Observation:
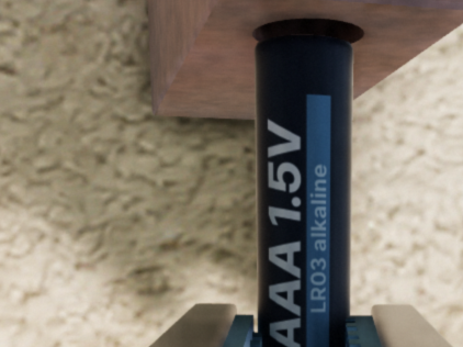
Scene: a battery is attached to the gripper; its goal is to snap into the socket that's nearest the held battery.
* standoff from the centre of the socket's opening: 0.8 mm
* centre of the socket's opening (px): (308, 34)
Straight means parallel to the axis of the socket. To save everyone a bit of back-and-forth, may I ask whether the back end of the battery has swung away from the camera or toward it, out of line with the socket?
Away
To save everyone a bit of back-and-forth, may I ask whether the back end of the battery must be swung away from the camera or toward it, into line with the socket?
Toward
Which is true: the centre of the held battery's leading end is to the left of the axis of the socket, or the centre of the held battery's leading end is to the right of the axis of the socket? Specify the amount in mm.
0.5 mm left
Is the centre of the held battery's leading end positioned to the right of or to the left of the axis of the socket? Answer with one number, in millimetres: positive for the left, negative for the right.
+0.5
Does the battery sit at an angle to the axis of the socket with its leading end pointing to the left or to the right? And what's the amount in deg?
1° right
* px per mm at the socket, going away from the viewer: 2.7
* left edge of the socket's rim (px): (252, 35)
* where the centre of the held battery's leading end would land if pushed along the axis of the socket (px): (303, 34)
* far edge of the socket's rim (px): (308, 49)
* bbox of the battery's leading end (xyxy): [254, 31, 353, 52]
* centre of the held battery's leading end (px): (303, 42)
